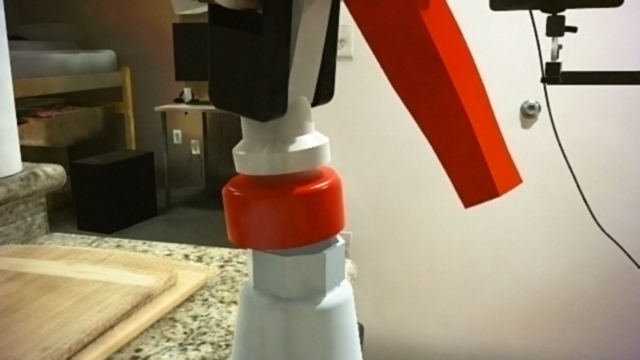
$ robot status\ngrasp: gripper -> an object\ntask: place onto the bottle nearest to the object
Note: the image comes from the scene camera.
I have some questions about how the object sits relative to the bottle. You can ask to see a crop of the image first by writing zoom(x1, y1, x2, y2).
zoom(210, 110, 400, 300)
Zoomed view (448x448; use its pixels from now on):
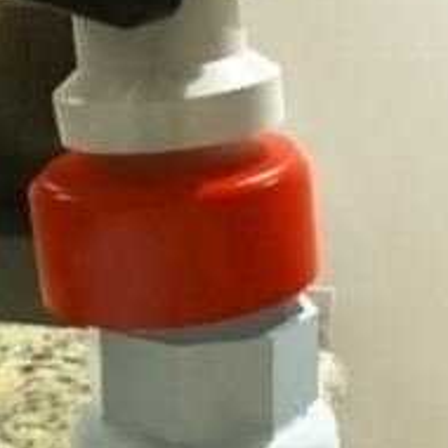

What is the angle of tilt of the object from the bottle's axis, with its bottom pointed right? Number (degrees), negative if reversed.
5.5

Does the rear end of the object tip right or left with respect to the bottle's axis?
left

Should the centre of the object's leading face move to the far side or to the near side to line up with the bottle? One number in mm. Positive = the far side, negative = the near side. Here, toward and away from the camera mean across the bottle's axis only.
-2.6

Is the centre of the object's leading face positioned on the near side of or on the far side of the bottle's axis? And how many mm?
far side, 2.6 mm

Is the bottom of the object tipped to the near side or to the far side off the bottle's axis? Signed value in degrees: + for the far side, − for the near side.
1.2
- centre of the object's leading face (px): (181, 278)
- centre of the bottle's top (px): (201, 305)
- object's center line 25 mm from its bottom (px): (157, 72)
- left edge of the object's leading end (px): (43, 293)
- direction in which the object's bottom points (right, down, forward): [0.10, 0.96, 0.25]
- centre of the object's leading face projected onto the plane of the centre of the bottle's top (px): (182, 299)
